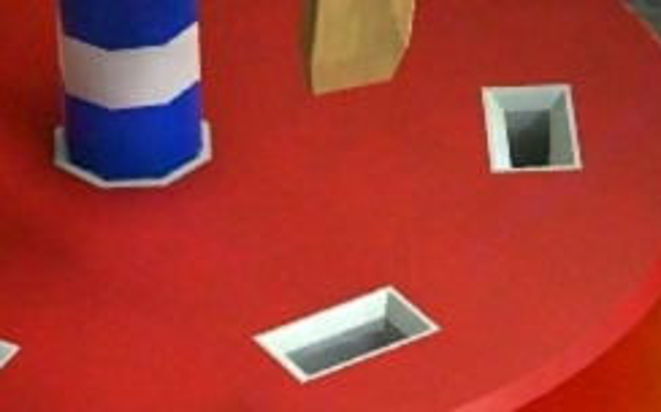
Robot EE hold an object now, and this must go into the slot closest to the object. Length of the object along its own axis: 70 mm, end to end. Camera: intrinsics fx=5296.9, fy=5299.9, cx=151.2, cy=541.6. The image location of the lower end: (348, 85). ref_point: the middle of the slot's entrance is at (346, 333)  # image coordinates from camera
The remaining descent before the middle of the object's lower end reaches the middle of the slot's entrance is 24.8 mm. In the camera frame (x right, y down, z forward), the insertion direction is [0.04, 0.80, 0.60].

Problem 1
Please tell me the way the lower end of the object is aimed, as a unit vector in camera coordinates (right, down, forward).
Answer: [-0.07, 0.76, 0.64]
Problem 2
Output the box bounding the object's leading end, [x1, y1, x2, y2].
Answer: [302, 71, 394, 99]
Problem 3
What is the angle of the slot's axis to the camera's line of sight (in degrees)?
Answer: 55.0
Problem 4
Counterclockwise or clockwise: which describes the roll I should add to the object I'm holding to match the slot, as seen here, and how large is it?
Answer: Counterclockwise, 7.1°.
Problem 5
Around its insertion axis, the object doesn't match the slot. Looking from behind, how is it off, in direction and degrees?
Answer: Clockwise by 7.1°
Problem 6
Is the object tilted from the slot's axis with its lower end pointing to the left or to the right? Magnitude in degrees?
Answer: 6.4° left
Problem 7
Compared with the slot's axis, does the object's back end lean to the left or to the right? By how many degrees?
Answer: 6.4° right
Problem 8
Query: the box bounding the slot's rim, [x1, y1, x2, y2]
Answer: [270, 295, 423, 372]
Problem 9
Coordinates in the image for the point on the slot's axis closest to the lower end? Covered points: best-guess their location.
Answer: (342, 87)
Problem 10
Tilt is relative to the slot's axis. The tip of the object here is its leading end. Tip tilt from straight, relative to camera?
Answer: 2.8° away from the camera.
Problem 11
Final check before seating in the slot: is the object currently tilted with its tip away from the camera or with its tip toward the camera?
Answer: It is tilted with its tip 2.8° away from the camera.
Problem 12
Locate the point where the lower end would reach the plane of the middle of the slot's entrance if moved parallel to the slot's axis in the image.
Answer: (353, 330)
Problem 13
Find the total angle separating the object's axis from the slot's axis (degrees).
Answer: 7.0
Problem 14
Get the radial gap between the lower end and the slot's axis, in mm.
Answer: 0.7
